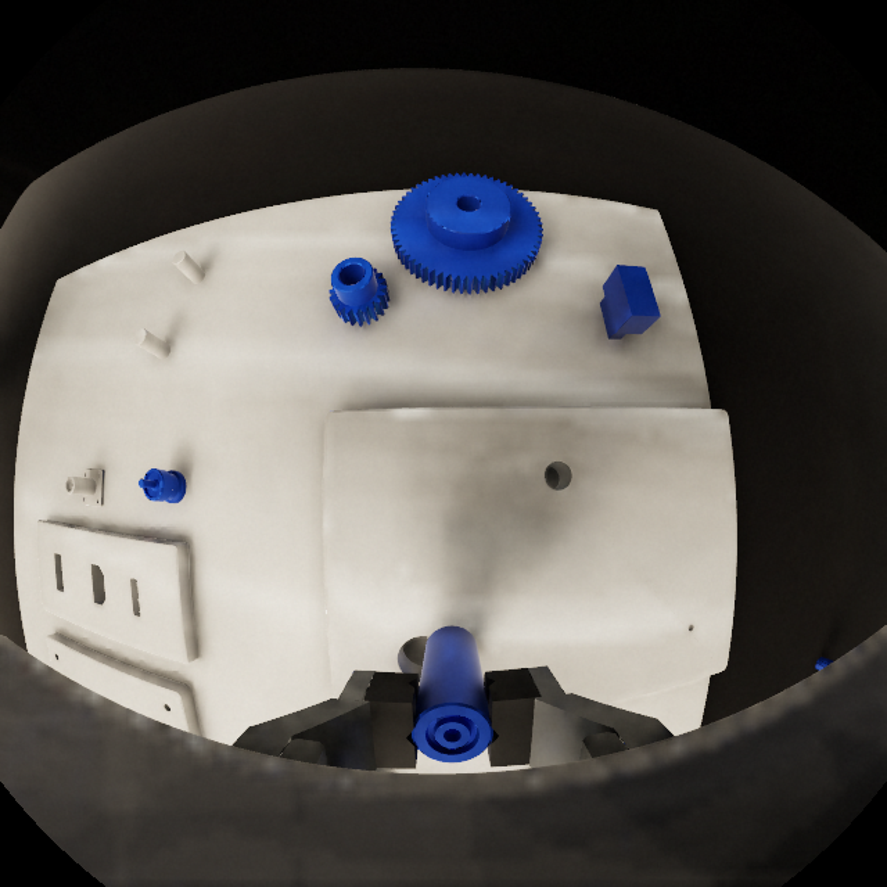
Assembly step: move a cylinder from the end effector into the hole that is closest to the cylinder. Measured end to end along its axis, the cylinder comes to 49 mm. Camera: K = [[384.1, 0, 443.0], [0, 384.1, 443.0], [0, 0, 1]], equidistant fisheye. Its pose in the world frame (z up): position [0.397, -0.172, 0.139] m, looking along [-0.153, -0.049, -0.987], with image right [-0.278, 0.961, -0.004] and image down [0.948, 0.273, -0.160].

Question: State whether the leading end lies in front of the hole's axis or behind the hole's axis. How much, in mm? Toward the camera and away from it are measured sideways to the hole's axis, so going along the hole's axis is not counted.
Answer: In front, 4.8 mm
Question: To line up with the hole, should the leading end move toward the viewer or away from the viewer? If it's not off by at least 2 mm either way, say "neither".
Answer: Away
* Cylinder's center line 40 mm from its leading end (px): [452, 713]
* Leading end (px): [451, 648]
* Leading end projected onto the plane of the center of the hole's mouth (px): [451, 648]
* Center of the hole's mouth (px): [424, 660]
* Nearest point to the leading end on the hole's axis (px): [424, 660]
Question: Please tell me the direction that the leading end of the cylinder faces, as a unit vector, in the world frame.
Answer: [-0.02, 0.01, -1.00]
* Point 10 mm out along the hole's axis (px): [422, 672]
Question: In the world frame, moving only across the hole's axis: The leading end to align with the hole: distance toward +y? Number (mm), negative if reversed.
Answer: -7.1
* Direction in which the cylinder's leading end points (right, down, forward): [0.02, 0.14, 0.99]
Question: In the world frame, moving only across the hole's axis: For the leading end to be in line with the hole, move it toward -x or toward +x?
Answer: +x
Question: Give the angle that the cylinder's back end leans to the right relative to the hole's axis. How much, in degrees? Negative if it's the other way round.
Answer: -1
